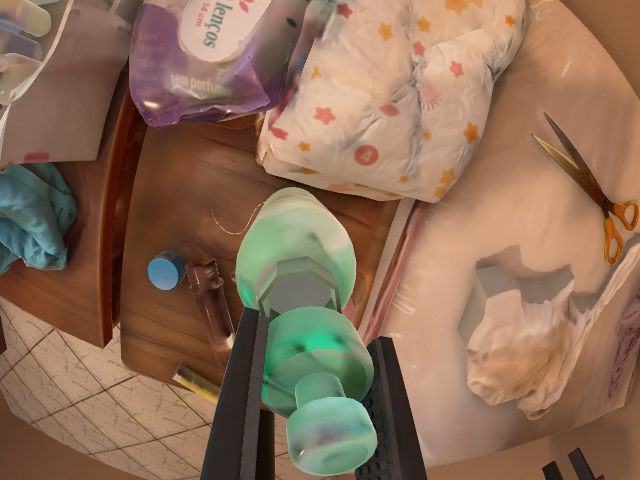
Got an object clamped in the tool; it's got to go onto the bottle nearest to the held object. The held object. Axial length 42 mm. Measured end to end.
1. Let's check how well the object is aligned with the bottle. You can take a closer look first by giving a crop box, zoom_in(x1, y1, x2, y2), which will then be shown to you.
zoom_in(160, 140, 500, 480)
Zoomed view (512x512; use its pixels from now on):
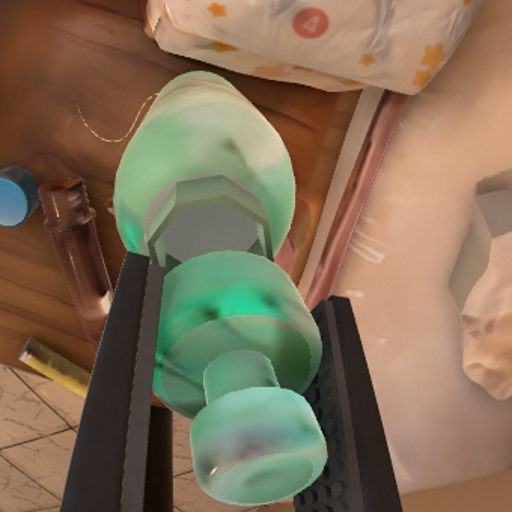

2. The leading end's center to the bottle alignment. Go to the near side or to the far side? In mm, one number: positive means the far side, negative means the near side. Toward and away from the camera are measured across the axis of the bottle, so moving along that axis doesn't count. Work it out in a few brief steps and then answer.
Leading end at (224, 317), bottle at (211, 254)
Gap along the axis ≈ 6.2 mm
Pushed straight on, it lands at (221, 302)
Its miss has a component of 47.9 px to the far side
Scale that way ≈ 3.83 px/mm
Offset = 47.9 / 3.83 = 12.5 mm
Final answer: -12.5
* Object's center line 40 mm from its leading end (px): (263, 469)
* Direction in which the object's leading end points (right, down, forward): [-0.17, -0.24, 0.95]
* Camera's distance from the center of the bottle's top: 9.5 cm
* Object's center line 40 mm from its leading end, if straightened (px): (247, 471)
